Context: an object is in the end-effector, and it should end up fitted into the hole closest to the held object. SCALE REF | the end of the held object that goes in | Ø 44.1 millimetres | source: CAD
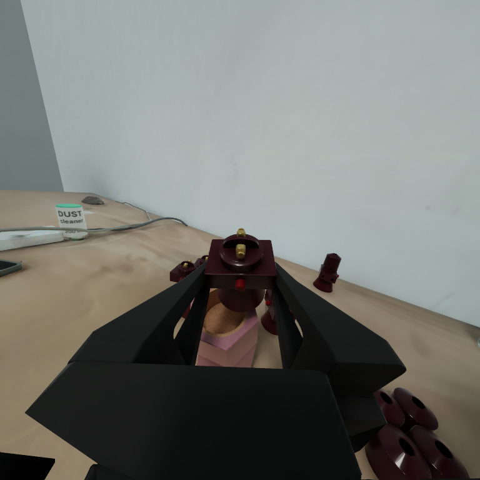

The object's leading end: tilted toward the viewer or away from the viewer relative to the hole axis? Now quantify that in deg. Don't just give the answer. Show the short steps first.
Leading end at x=241, y=288
50 mm back along its center line: x=240, y=252
If it were straight, that would be at x=239, y=245
The difference has a component of 6.2 px toward the viewer
At about 0.9 px/mm, that's 6.2 / 0.9 = 6.9 mm
Its back end leans asin(6.9 / 50) = 8° that way, so its leading end points away from the viewer
=> away, 8°
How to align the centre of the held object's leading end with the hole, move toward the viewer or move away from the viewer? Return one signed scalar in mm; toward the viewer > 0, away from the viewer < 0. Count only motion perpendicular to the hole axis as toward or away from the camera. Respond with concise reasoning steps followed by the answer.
Leading end at x=241, y=288, hole at x=222, y=307
Gap along the axis ≈ 15.7 mm
Pushed straight in, it lands at x=241, y=297
Its miss has a component of 7.0 px away from the viewer
Scale that way ≈ 0.95 px/mm
Offset = 7.0 / 0.95 = 7.4 mm
=> 7.4
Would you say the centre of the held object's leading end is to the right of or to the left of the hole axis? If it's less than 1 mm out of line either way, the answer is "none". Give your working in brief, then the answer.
Leading end at x=241, y=288, hole at x=222, y=307
Gap along the axis ≈ 15.7 mm
Pushed straight in, it lands at x=241, y=297
Its miss has a component of 20.2 px to the right
Scale that way ≈ 1.04 px/mm
Offset = 20.2 / 1.04 = 19.4 mm
=> right
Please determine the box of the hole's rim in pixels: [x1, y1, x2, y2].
[198, 287, 246, 333]
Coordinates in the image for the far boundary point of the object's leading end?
x=237, y=268
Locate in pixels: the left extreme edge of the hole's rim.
x=198, y=311
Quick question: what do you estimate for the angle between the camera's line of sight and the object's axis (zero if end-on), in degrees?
29°
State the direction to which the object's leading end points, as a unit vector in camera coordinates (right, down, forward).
[0.01, 0.72, 0.69]
